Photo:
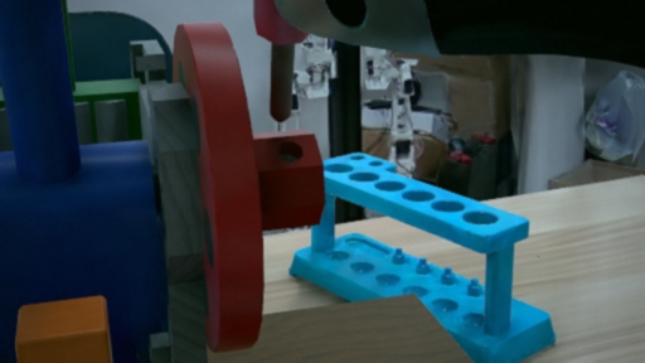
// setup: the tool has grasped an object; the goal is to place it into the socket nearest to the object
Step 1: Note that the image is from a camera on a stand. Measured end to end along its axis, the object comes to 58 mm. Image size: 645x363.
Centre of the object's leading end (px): [280, 117]
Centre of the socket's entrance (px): [290, 151]
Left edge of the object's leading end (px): [270, 116]
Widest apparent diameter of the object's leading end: 19 px
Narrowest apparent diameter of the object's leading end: 15 px
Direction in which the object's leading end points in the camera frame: [-0.06, 0.57, 0.82]
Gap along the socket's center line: 1 mm
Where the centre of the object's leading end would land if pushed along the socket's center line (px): [279, 120]
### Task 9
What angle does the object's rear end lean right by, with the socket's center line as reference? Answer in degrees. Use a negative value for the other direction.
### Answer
-4.4
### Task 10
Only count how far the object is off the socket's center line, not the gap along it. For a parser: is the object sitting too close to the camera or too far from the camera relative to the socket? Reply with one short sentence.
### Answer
It is too far from the camera.
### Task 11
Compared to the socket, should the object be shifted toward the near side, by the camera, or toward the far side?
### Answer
Toward the near side, 9 mm.
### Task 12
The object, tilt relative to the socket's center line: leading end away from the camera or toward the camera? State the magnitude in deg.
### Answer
1.0° away
